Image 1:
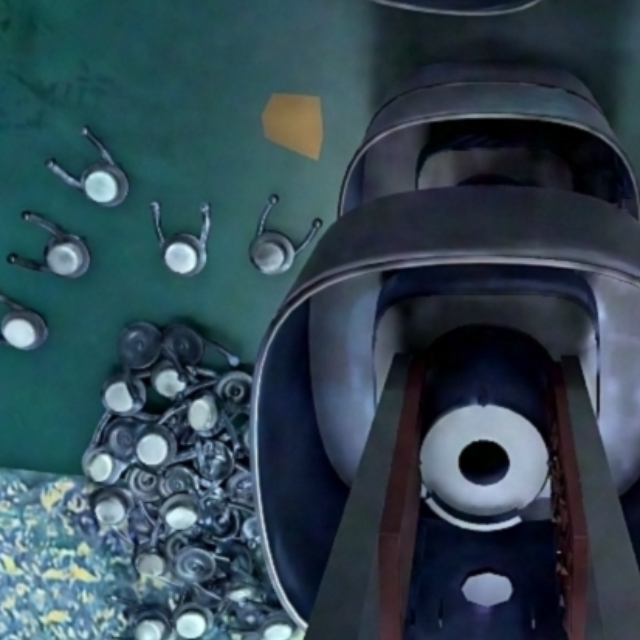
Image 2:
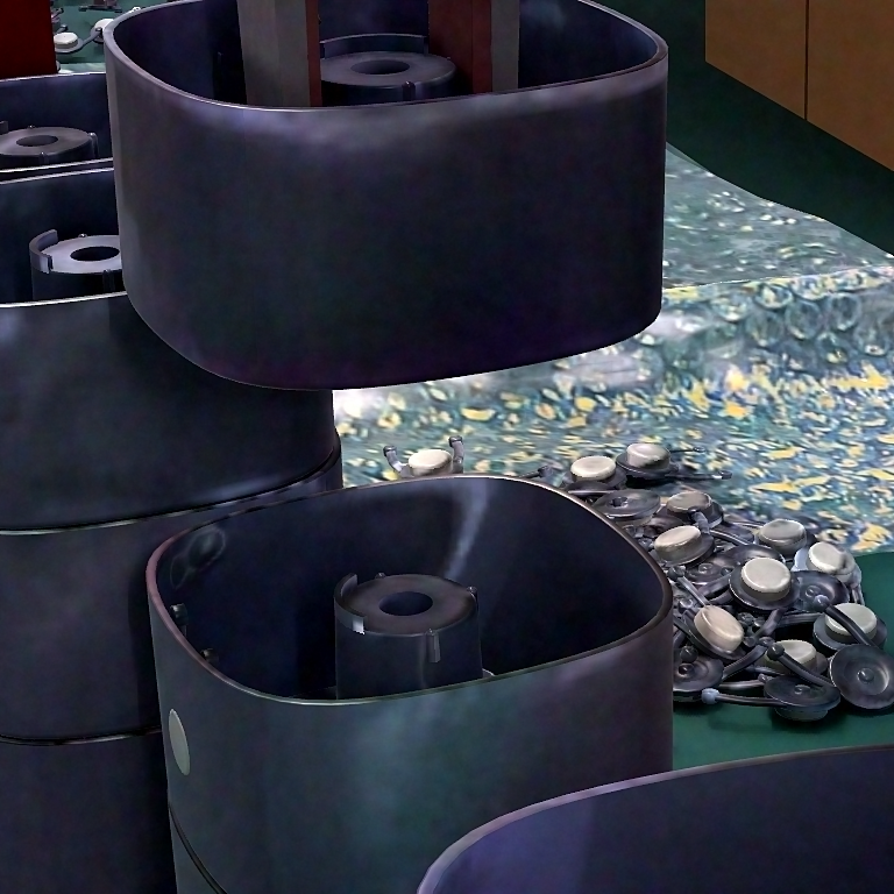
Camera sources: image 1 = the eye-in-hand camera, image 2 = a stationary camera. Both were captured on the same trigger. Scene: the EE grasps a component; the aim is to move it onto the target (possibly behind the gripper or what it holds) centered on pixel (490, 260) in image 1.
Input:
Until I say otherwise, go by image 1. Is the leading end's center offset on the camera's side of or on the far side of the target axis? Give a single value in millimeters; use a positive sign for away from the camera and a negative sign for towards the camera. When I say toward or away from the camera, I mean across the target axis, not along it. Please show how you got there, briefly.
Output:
Image 1: leading end at (487, 362), target at (490, 260)
Image 2: leading end at (386, 295), target at (403, 576)
Let g be the gap along the axis, d the offset away from image 1's camera, and s the offset to the right in image 1
s ≈ -1.3 mm
In image 1 it looks 22.2 mm out along the axis: 0.37 g + 0.93 d + 0.01 s = 22.2
In image 2 it looks 45.8 mm out along the axis: 0.9 g + 0.4 d - 0.15 s = 45.8
Solving: g = 48.7 mm, d = 4.5 mm
Answer: 4.5

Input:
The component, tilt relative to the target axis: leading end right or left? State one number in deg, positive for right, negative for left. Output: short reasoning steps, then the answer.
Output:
Leading end at (487, 362)
30 mm back along its center line: (484, 439)
If it were straight, that would be at (487, 440)
The difference has a component of 3.3 px left
At about 5.33 px/mm, that's 3.3 / 5.33 = 0.6 mm
Its tail end leans asin(0.6 / 30) = 1° that way, so its leading end points right
Answer: 1

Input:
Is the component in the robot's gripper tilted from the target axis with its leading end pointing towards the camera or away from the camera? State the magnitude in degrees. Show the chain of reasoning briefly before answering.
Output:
If it were straight, the component would be seen about 28° from end-on
It's seen about 28° from end-on
Its tail end leans 28 - 28 = 0°
Answer: 0 degrees

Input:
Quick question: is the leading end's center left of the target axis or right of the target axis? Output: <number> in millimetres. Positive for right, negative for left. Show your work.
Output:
Leading end at (487, 362), target at (490, 260)
Gap along the axis ≈ 48.5 mm
Pushed straight on, it lands at (486, 275)
Its miss has a component of 4.9 px left
Scale that way ≈ 3.71 px/mm
Offset = 4.9 / 3.71 = 1.3 mm
Answer: -1.3
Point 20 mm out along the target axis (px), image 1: (491, 291)
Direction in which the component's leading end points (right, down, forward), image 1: [0.03, -0.25, 0.97]
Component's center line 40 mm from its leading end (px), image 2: (379, 52)
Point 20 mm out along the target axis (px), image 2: (397, 467)
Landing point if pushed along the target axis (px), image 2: (401, 565)

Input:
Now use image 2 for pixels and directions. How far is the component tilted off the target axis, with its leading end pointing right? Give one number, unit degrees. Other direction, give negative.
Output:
-1

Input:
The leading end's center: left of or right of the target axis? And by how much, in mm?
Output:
Left, 0.3 mm
